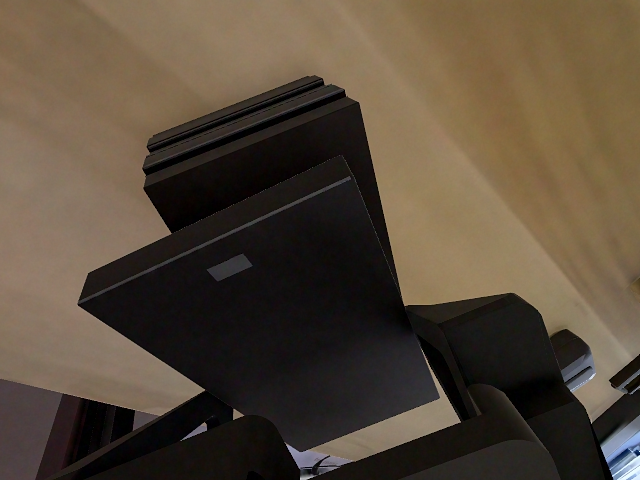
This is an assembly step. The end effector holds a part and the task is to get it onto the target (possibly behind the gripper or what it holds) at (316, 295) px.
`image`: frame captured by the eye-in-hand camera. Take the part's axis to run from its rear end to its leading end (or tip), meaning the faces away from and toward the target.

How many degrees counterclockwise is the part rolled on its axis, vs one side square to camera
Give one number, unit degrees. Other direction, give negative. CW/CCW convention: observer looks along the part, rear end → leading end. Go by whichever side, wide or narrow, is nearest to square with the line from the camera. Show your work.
Across its leading end, its midline runs from [225, 376] to [401, 302]
Square to the camera, that would run from [214, 364] to [403, 316]
So it's rolled about 15° counterclockwise
Answer: +15
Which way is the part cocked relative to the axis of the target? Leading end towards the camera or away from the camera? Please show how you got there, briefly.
Leading end at [310, 340]
10 mm back along its center line: [315, 359]
If it were straight, that would be at [317, 356]
The difference has a component of 2.3 px away from the camera
At about 1.53 px/mm, that's 2.3 / 1.53 = 1.5 mm
Its rear end leans asin(1.5 / 10) = 9° that way, so its leading end points towards the camera
Answer: Towards
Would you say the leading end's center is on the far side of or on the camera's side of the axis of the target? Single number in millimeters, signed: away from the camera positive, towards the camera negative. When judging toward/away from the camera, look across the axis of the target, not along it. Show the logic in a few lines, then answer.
Leading end at [310, 340], target at [316, 295]
Gap along the axis ≈ 22.4 mm
Pushed straight on, it lands at [298, 308]
Its miss has a component of 5.0 px away from the camera
Scale that way ≈ 1.49 px/mm
Offset = 5.0 / 1.49 = 3.4 mm
Answer: +3.4
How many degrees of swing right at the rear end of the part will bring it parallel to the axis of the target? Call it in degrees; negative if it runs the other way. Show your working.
Leading end at [310, 340]
10 mm back along its center line: [315, 359]
If it were straight, that would be at [317, 356]
The difference has a component of 3.3 px left
At about 2.33 px/mm, that's 3.3 / 2.33 = 1.4 mm
Its rear end leans asin(1.4 / 10) = 8° that way, so its leading end points right
Answer: +8
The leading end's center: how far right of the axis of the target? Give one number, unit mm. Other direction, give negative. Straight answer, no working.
-10.9
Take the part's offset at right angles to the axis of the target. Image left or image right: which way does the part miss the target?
Image left
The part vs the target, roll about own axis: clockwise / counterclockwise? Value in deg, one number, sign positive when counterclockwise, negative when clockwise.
+8
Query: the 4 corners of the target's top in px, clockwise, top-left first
[140, 187], [360, 100], [415, 356], [288, 418]
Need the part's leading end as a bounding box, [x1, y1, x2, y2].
[87, 153, 430, 429]
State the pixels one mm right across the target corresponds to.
2.0
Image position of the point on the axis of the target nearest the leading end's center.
[330, 325]
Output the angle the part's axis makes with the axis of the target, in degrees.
12°
